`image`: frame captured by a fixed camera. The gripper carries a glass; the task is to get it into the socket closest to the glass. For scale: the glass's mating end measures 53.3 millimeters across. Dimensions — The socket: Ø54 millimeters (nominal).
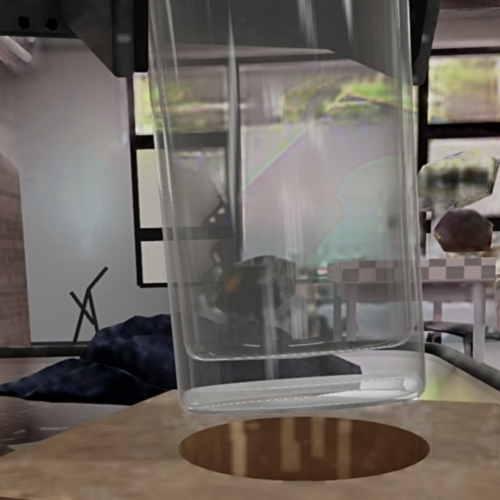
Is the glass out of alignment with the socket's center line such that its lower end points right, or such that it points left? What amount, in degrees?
right, 3°

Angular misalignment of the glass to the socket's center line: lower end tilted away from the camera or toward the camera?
toward

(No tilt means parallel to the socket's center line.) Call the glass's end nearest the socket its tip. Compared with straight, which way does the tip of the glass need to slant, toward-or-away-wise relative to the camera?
Away from the camera

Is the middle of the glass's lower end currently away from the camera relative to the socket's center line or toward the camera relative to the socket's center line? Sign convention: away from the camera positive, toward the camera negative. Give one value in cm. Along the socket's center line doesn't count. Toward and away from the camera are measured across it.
-0.01
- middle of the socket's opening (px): (301, 443)
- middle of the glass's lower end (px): (301, 404)
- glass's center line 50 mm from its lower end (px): (285, 173)
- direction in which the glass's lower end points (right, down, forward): [0.07, 1.00, 0.02]
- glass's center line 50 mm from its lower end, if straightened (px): (298, 165)
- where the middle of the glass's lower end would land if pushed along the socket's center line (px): (301, 443)
